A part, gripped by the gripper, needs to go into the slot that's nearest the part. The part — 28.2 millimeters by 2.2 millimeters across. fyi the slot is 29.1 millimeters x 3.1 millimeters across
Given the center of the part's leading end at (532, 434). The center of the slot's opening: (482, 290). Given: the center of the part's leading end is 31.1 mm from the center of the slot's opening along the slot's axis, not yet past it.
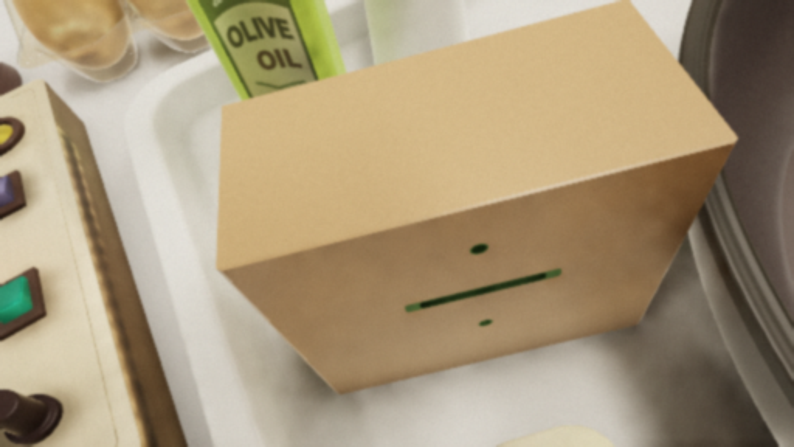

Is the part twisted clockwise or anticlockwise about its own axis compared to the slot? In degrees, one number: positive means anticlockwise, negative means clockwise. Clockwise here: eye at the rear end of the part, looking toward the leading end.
11

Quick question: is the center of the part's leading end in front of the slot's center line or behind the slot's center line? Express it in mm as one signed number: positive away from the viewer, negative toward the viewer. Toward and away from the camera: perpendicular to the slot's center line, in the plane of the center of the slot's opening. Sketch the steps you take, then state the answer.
Leading end at (532, 434), slot at (482, 290)
Gap along the axis ≈ 31.1 mm
Pushed straight in, it lands at (488, 293)
Its miss has a component of 4.6 px away from the viewer
Scale that way ≈ 1.91 px/mm
Offset = 4.6 / 1.91 = 2.4 mm
Answer: 2.4

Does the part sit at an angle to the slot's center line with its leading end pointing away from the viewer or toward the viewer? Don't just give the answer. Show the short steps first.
If it were straight, the part would be seen about 80° from end-on
It's seen about 73° from end-on
Its rear end leans 80 - 73 = 7° toward the viewer, so its leading end points away from the viewer
Answer: Away

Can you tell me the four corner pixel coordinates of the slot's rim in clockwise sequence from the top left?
(419, 303), (546, 272), (545, 278), (421, 308)

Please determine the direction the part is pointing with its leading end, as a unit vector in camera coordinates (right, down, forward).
[-0.15, -0.73, 0.67]

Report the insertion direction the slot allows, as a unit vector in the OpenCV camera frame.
[-0.17, -0.80, 0.58]

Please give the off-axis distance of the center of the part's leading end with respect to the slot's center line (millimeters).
2.6
